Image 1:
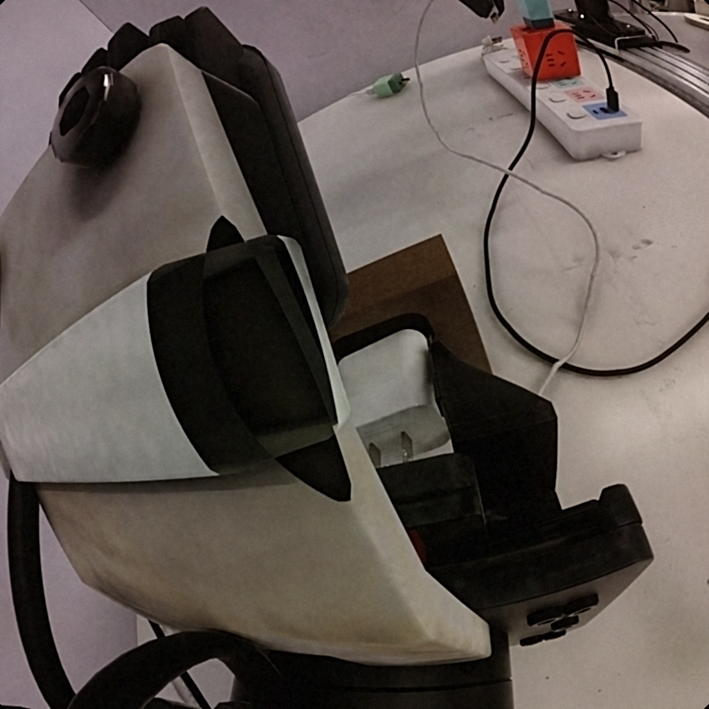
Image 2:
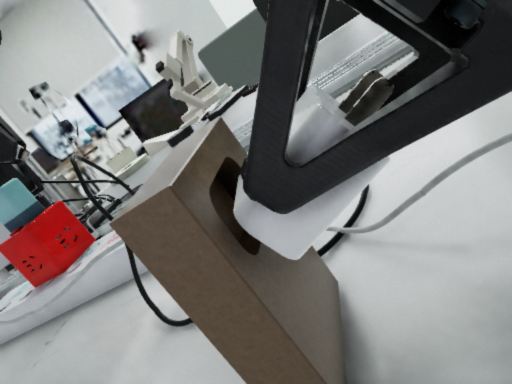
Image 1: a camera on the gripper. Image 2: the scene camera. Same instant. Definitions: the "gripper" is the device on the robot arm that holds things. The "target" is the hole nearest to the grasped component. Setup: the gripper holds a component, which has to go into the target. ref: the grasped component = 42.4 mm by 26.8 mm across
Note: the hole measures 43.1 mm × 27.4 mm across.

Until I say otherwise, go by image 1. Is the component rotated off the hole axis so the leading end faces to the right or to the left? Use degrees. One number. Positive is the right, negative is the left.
4
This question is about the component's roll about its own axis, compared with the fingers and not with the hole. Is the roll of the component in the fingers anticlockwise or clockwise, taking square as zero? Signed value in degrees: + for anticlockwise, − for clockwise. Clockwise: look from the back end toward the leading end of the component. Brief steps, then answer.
Across its leading end, its midline runs from (346, 382) to (430, 345)
Square in the fingers, that would run from (342, 377) to (433, 351)
So it's rolled about 11° anticlockwise
So: 11
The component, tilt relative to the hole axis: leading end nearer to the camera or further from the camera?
further
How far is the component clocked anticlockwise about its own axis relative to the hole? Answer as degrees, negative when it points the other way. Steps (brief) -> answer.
Across its leading end, its midline runs from (346, 382) to (430, 345)
Matched to the hole, that would run from (344, 380) to (431, 347)
So it's rolled about 4° anticlockwise
So: 4
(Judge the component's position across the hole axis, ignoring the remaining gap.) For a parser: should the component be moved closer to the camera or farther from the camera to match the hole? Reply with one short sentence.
It should be moved closer to the camera.
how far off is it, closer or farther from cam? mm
farther, 8.1 mm
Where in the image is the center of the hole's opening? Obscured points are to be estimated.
(384, 342)
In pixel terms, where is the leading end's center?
(386, 364)
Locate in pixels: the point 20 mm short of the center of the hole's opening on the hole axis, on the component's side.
(390, 383)
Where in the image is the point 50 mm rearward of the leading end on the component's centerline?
(391, 460)
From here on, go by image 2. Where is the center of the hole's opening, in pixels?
(241, 202)
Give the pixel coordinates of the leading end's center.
(267, 213)
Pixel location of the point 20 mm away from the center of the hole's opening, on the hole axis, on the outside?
(289, 174)
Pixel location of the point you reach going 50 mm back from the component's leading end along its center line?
(365, 97)
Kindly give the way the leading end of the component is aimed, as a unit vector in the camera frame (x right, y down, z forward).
[-0.59, 0.73, 0.35]
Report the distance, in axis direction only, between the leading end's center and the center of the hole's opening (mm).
6.5 mm
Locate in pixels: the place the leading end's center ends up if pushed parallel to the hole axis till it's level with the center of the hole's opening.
(252, 222)
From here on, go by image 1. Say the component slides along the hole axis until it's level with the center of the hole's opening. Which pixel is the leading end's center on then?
(384, 352)
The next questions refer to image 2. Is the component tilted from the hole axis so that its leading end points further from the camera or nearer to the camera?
further
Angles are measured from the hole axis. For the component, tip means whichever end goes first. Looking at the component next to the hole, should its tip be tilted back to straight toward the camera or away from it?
Its tip should be tilted back toward the camera.
